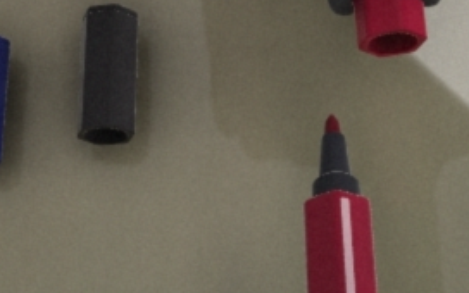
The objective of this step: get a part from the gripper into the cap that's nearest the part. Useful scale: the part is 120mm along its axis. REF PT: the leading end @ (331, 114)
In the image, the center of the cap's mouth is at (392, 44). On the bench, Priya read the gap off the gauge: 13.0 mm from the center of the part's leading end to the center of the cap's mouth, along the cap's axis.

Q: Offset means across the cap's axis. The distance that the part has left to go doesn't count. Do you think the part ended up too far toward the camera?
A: Yes

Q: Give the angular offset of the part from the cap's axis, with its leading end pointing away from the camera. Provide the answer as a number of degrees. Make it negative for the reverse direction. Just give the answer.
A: 16

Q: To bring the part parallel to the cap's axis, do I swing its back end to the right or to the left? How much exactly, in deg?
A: right, 1 degree

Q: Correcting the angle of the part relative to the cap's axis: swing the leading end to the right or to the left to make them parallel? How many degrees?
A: left, 1 degree
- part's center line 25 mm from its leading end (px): (339, 252)
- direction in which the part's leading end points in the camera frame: [-0.03, -0.79, 0.62]
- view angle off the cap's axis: 66 degrees
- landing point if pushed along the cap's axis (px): (325, 39)
